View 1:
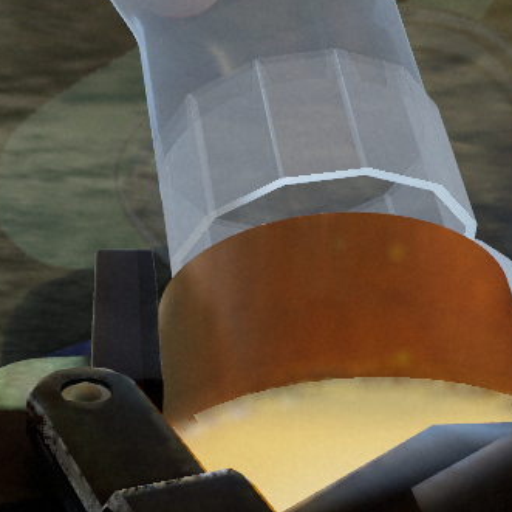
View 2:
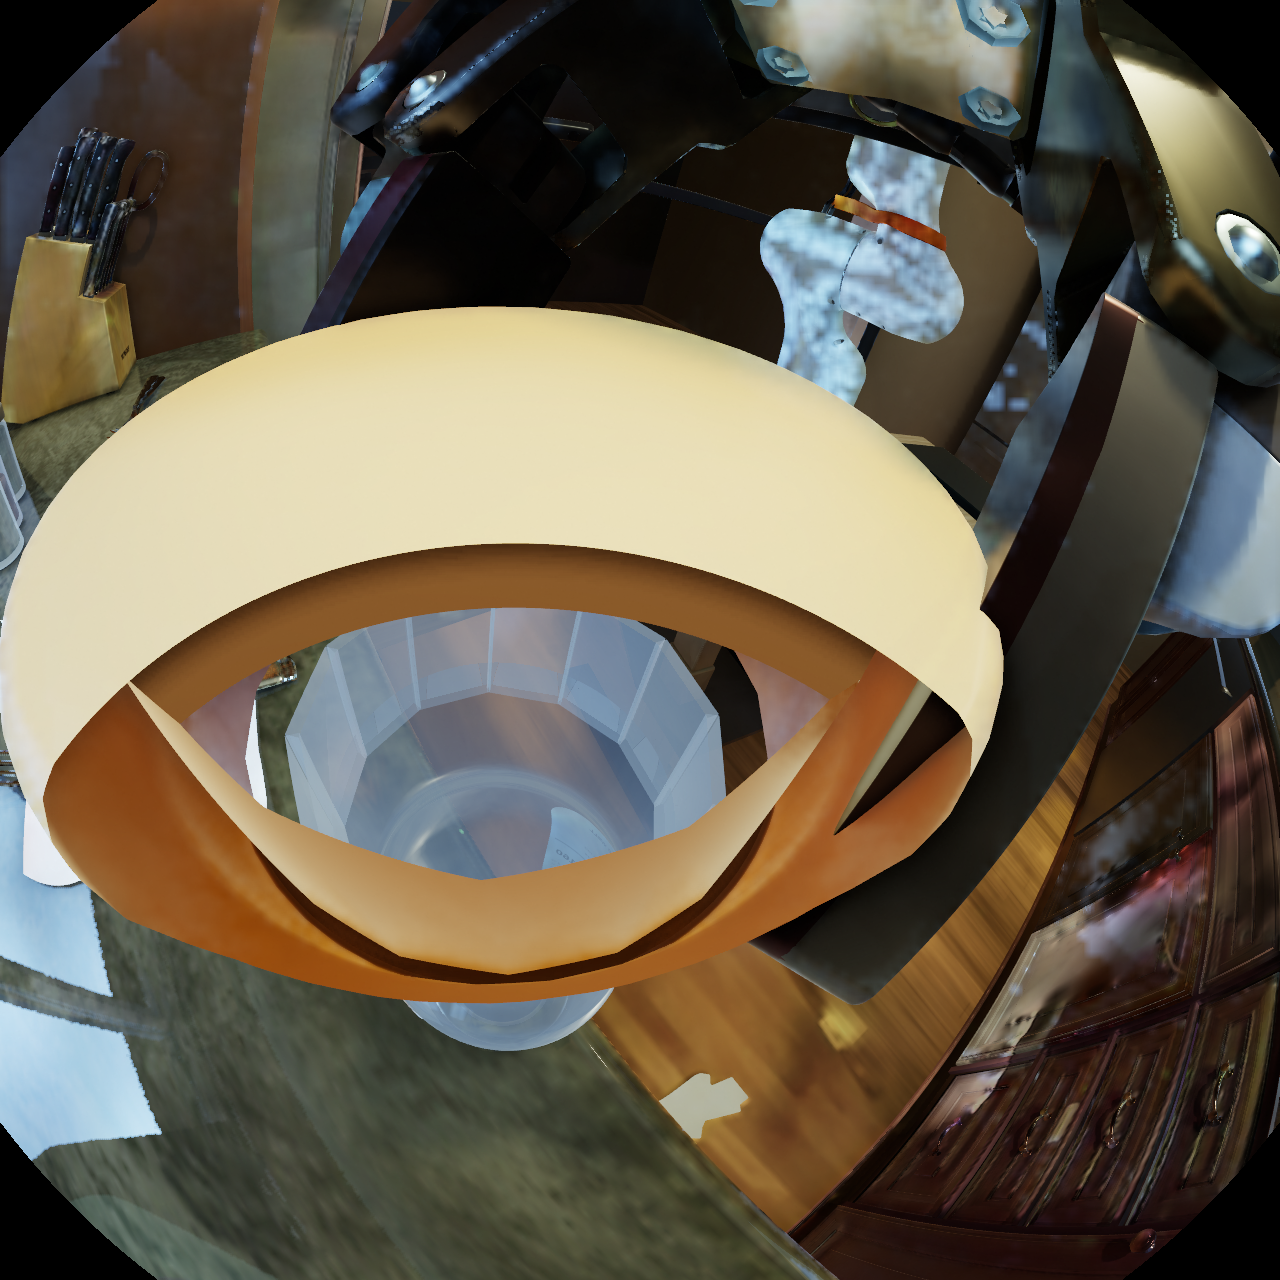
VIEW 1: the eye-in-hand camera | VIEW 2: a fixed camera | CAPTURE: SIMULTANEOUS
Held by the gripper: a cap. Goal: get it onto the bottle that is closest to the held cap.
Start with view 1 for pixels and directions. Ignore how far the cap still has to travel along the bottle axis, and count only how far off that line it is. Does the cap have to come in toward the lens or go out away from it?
in

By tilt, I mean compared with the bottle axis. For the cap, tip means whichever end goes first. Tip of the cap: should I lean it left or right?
Left.

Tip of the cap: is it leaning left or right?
Right.
